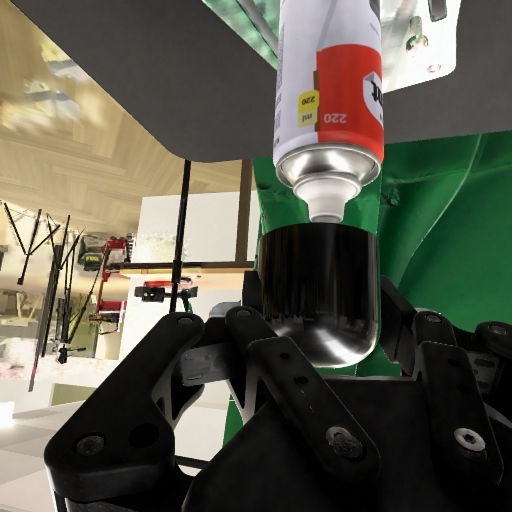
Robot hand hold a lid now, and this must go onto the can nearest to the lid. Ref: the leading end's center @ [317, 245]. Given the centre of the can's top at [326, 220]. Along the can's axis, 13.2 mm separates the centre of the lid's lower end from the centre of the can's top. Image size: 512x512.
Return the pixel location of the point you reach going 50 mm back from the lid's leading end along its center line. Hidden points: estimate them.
[316, 359]
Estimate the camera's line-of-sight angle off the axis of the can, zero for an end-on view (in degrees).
71°
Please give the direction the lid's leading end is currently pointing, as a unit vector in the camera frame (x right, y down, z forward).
[0.06, -0.95, 0.31]
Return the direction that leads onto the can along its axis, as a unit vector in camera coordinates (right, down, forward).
[0.05, -0.97, 0.23]
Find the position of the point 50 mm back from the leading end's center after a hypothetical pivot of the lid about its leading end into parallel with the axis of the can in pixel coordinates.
[315, 359]
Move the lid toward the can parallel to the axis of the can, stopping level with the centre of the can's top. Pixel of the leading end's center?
[317, 218]
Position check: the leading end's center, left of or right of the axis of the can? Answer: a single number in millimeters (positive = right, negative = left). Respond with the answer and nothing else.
-3.8
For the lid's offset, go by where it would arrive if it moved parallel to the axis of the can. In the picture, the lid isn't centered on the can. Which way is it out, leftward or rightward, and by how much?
Leftward, 3.8 mm
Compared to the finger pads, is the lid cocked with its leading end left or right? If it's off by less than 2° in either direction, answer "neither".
Right
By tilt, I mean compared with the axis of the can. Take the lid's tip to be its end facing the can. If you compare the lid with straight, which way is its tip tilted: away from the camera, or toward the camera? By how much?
Away from the camera, 5 degrees
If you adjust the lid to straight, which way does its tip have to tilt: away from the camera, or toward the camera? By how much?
Toward the camera, 5 degrees
